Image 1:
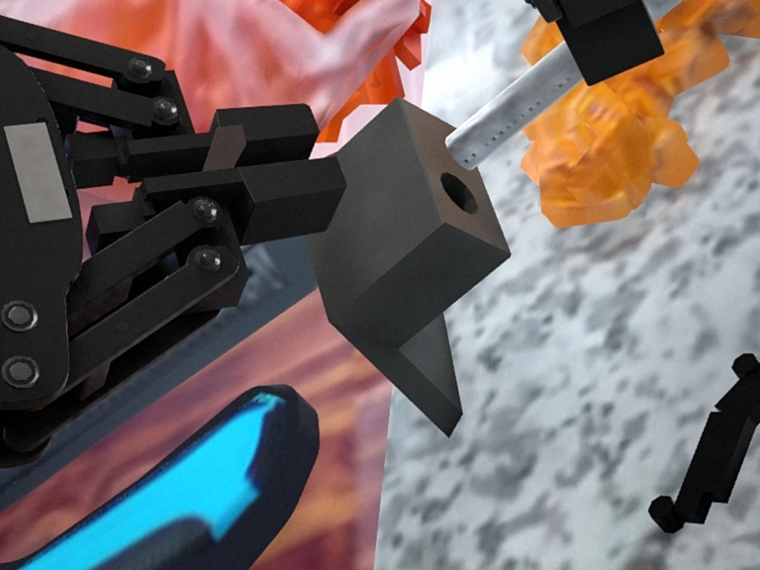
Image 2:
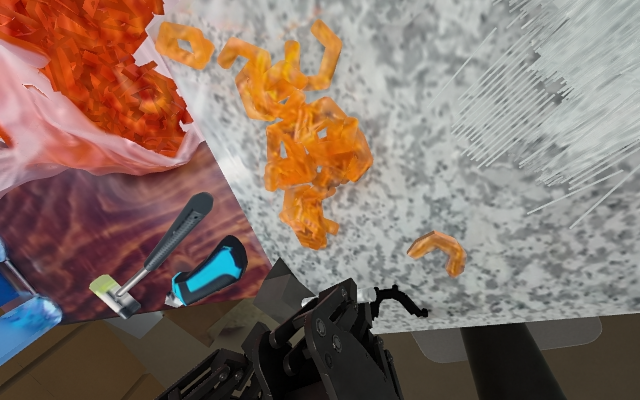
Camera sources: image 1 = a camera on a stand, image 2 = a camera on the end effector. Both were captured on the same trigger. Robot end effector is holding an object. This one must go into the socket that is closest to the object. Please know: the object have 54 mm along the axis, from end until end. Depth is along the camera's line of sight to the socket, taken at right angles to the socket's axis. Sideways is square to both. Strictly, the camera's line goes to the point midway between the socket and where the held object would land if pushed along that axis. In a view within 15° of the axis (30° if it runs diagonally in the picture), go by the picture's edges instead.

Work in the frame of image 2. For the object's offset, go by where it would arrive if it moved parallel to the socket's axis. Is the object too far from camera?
No
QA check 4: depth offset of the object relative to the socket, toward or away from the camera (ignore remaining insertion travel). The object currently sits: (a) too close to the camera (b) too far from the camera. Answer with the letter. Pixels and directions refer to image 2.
a
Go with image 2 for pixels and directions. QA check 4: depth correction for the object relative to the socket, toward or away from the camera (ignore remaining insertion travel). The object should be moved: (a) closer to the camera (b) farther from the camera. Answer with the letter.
b
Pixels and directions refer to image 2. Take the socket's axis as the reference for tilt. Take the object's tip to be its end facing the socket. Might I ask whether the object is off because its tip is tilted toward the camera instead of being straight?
Yes
